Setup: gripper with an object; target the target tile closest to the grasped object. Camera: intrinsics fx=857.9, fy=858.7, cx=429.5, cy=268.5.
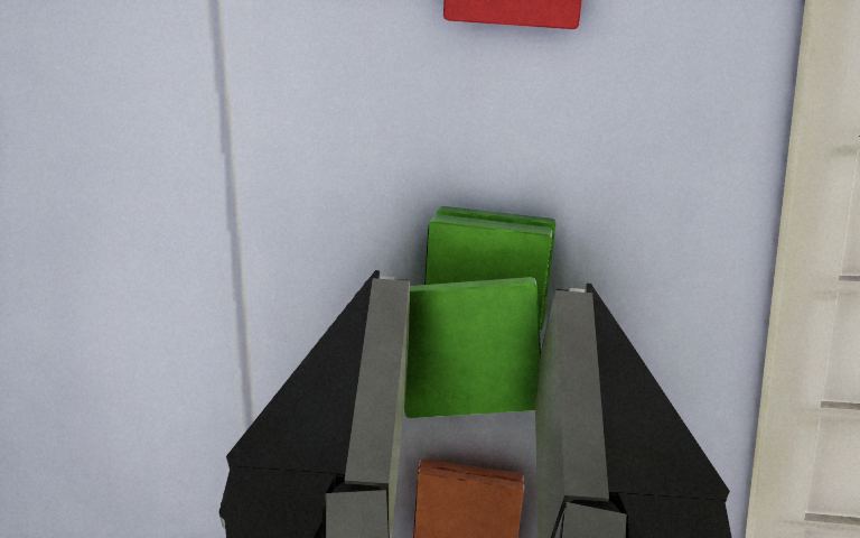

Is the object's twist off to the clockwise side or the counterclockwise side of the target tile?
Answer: counterclockwise
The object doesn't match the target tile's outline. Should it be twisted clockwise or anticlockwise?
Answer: clockwise
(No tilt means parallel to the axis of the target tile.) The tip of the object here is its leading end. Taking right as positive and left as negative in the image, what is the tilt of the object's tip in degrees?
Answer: -8°
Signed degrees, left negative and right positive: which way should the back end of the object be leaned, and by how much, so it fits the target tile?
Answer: -8°
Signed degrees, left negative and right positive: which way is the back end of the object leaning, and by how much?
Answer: +8°
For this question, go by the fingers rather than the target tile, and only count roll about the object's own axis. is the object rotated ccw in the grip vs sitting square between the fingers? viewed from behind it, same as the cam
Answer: yes
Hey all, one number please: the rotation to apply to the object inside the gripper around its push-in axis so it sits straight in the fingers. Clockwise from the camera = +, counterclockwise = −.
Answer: 9°
